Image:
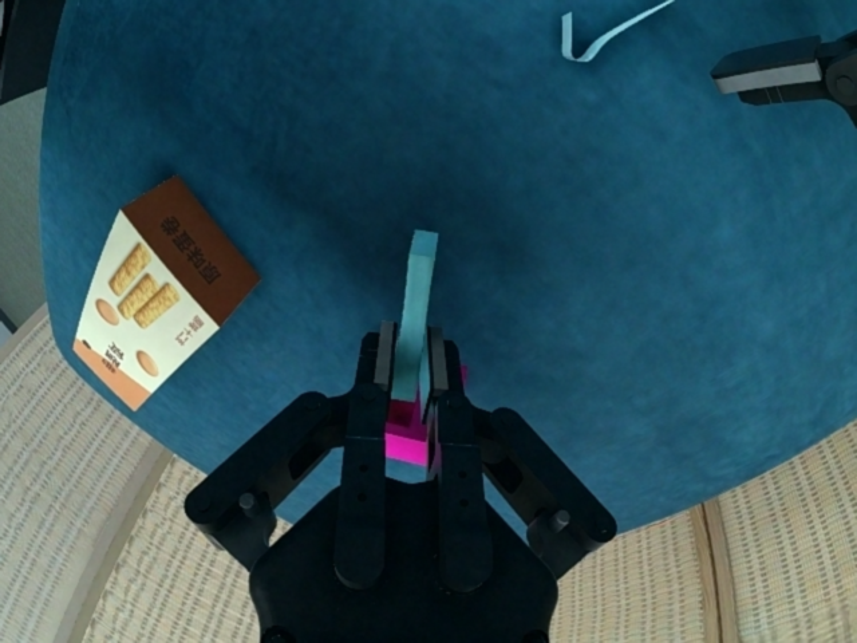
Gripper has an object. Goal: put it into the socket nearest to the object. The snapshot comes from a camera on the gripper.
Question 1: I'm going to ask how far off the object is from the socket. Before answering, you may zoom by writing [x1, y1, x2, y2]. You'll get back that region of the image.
[270, 250, 520, 500]
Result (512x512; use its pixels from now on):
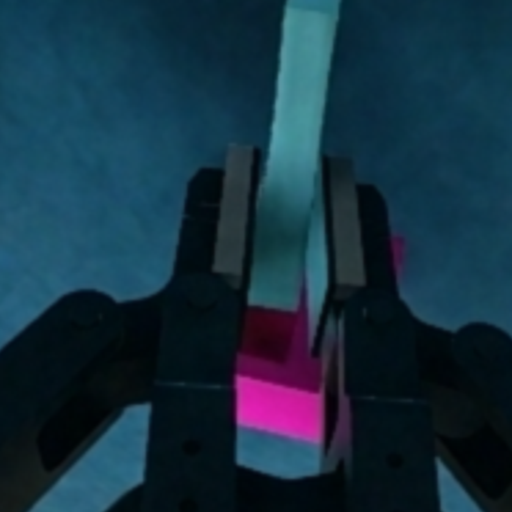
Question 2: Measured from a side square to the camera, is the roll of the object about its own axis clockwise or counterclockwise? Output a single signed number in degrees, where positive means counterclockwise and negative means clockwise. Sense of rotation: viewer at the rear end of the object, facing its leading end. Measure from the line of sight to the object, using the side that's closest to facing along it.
-2
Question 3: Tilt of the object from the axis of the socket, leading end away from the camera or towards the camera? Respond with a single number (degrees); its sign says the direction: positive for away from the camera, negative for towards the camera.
-1
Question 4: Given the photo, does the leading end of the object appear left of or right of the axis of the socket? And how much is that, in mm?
0 mm
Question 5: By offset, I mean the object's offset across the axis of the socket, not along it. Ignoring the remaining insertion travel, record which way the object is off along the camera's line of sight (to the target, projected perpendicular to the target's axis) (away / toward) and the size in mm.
Toward, 9 mm
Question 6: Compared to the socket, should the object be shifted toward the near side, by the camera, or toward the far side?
Toward the far side, 9 mm.
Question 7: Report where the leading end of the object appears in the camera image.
(266, 275)
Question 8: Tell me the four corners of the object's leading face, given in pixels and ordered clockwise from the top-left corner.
(238, 240), (305, 251), (297, 312), (225, 300)
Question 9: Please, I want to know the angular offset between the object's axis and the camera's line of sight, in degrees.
41°
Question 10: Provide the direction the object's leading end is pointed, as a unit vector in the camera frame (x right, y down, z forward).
[-0.14, 0.76, 0.63]
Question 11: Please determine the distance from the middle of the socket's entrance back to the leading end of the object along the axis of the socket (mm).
32 mm
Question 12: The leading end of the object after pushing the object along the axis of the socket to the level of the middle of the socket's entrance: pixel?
(257, 354)
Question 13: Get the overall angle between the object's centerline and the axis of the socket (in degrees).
1°
